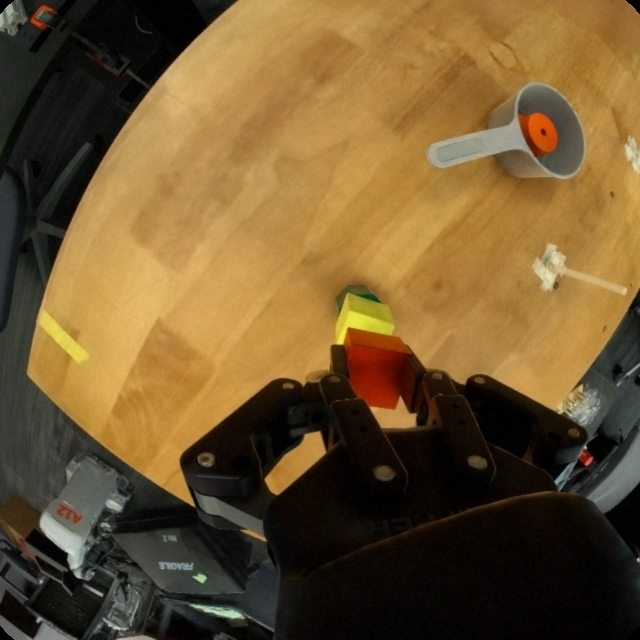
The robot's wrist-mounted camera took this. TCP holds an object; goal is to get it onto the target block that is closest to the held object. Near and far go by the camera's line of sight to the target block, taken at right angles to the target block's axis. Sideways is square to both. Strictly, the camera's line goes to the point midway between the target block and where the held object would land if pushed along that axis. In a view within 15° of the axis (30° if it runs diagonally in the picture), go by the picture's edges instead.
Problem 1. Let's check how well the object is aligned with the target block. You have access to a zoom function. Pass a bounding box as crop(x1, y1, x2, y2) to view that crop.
crop(300, 280, 430, 410)
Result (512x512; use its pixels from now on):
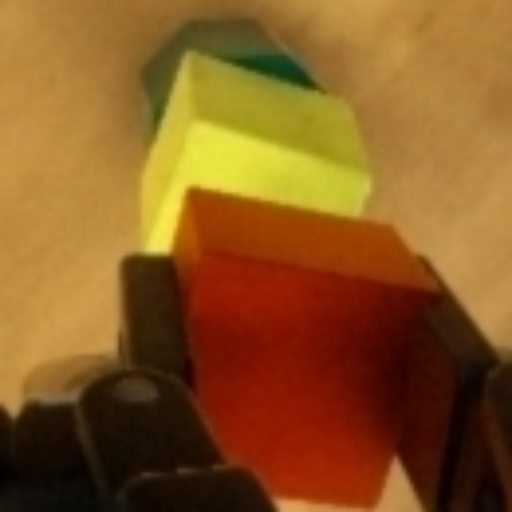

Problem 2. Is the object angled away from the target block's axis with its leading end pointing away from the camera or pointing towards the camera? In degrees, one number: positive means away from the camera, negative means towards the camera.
1

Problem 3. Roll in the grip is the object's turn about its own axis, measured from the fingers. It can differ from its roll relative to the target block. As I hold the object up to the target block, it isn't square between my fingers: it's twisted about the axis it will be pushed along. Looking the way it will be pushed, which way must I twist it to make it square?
Counterclockwise

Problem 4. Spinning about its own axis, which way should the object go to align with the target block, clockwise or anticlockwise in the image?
It should go clockwise.

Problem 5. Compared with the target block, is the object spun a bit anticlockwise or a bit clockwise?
anticlockwise

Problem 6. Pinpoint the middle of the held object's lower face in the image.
(266, 304)

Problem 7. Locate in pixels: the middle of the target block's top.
(258, 221)

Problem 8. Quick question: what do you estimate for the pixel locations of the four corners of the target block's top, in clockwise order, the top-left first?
(192, 117), (377, 175), (318, 318), (137, 267)

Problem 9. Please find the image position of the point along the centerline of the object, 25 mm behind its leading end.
(297, 380)

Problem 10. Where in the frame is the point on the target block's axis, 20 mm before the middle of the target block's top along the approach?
(278, 266)

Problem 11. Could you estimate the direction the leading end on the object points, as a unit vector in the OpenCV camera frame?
[-0.02, -0.28, 0.96]

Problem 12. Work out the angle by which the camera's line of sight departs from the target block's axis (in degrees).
23°

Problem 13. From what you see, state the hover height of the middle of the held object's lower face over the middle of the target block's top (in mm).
31.6 mm

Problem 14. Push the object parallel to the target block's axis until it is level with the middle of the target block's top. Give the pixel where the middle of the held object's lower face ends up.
(236, 228)

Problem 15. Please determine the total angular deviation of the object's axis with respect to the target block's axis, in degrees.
1°

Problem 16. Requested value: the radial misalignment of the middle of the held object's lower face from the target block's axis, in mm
4.0 mm
